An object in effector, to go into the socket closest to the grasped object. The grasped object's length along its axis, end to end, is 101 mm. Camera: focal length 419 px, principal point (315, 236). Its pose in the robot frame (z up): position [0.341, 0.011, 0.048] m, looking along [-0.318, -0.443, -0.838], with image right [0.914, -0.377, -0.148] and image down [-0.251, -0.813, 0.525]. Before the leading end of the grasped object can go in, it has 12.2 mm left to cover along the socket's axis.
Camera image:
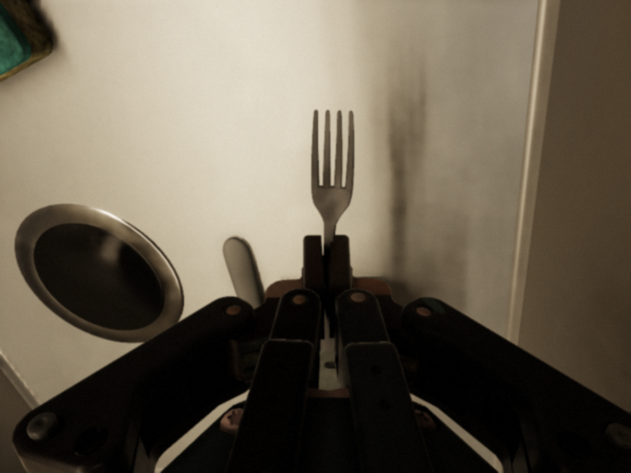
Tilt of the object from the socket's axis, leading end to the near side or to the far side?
Near side

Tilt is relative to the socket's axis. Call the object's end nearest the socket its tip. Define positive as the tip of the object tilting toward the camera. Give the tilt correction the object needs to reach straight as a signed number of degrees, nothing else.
-2

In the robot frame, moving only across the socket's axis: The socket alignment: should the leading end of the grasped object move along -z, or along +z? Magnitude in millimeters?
-z, 2.9 mm

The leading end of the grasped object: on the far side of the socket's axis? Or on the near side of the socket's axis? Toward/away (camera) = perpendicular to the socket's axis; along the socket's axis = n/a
Near side

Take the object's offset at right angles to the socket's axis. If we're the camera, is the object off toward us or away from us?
toward us

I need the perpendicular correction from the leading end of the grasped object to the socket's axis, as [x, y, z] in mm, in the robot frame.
[0.2, 0.0, -2.9]

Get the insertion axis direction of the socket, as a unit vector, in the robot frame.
[-0.23, -0.97, 0.00]

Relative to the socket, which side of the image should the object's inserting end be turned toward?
Right

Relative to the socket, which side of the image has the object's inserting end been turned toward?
Left

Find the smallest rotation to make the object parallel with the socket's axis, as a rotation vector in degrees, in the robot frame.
[5, -1, 9]

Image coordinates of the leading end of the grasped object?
(327, 350)

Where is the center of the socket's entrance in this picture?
(332, 365)

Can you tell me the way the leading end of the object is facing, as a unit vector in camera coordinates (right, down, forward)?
[0.00, 0.89, 0.46]

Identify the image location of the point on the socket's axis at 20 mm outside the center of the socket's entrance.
(326, 332)

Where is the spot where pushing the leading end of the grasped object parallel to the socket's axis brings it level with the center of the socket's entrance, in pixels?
(331, 370)

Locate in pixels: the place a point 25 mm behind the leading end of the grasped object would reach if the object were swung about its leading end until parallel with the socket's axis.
(318, 306)
